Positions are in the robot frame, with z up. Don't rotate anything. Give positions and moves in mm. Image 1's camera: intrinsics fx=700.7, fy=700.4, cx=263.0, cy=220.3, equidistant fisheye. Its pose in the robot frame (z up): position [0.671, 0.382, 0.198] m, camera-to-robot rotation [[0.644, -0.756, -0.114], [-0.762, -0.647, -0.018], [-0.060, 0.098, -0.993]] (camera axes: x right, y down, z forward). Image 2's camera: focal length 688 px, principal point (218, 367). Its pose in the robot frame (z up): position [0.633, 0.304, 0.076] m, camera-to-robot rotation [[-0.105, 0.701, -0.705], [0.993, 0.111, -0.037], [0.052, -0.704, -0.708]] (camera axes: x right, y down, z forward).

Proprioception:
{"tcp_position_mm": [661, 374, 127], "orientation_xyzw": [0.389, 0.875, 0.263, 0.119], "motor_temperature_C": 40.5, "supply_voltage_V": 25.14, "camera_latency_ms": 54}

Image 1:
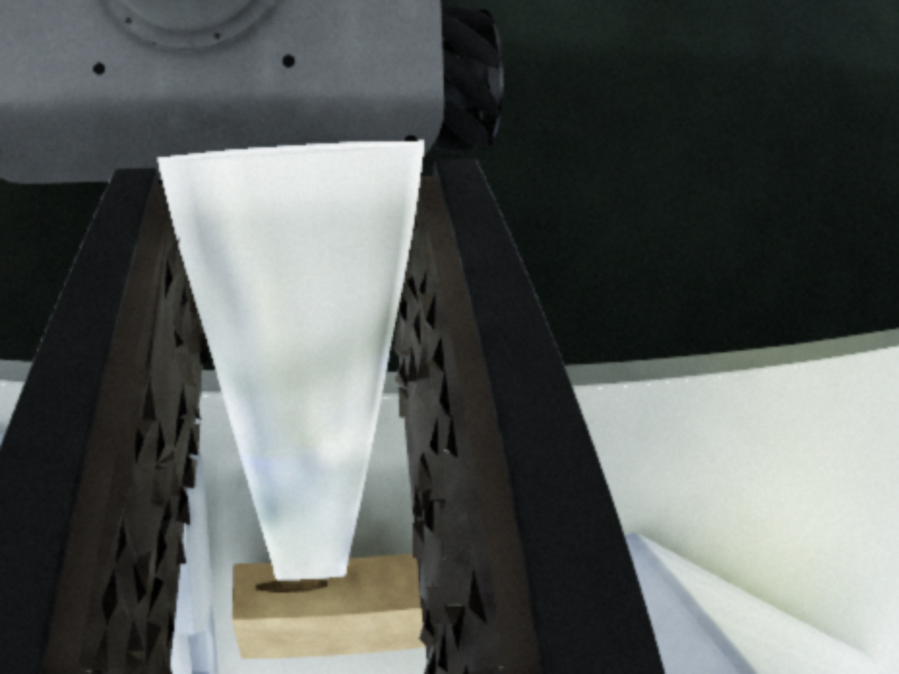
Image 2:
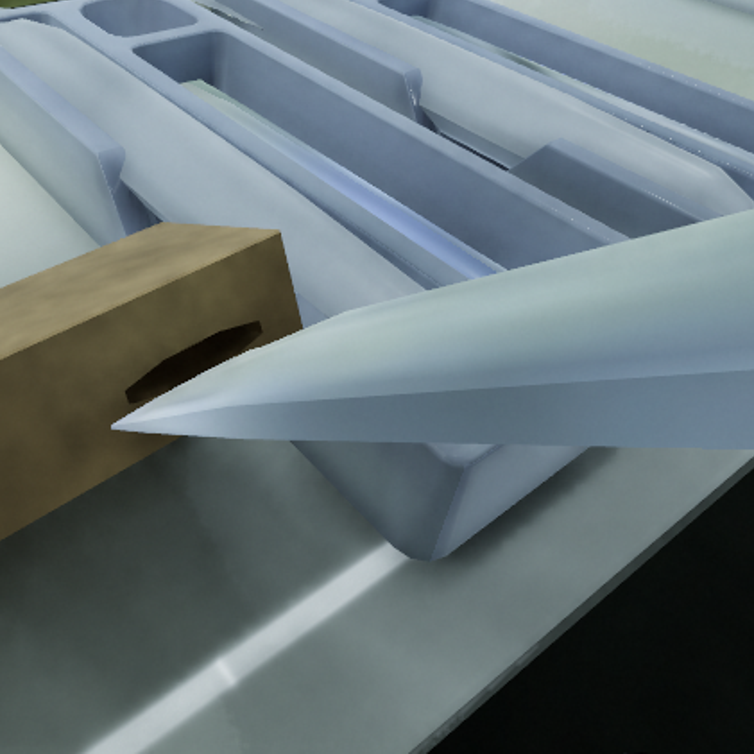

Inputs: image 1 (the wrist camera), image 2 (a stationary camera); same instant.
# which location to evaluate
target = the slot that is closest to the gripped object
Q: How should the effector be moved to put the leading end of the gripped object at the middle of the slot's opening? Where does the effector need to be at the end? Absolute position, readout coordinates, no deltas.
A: [653, 375, 124]
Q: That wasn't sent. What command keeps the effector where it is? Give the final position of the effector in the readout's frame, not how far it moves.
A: [661, 374, 127]
